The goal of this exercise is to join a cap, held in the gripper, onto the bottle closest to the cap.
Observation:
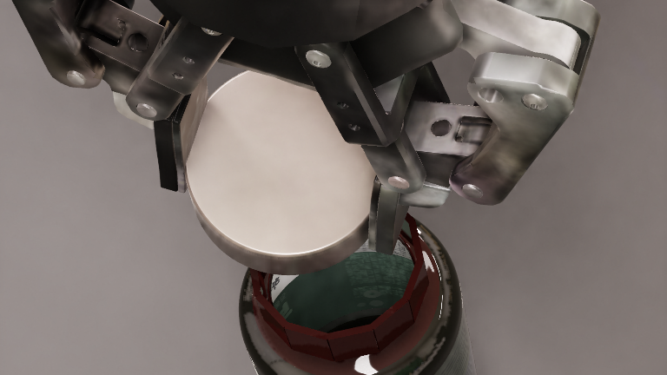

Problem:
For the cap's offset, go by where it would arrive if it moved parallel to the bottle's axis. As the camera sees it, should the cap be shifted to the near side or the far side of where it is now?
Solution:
the near side
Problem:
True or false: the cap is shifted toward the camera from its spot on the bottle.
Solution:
False
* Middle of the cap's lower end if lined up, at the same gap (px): (329, 237)
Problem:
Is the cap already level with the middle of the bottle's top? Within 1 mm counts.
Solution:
No
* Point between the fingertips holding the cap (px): (284, 193)
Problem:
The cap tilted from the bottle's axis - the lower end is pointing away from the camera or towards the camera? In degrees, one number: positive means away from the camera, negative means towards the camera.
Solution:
11
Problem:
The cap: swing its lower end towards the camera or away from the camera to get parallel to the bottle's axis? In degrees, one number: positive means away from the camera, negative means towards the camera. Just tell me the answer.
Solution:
-11
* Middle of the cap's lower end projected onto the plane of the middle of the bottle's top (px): (296, 200)
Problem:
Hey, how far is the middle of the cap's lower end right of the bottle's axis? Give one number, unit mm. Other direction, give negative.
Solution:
-5.3
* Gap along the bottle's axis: 12.3 mm
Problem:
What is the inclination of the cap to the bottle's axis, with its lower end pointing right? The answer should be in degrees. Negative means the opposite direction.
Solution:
-4
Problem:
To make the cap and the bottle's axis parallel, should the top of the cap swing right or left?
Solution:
Left
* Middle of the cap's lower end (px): (290, 179)
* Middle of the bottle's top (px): (335, 258)
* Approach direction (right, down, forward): [0.14, 0.47, 0.87]
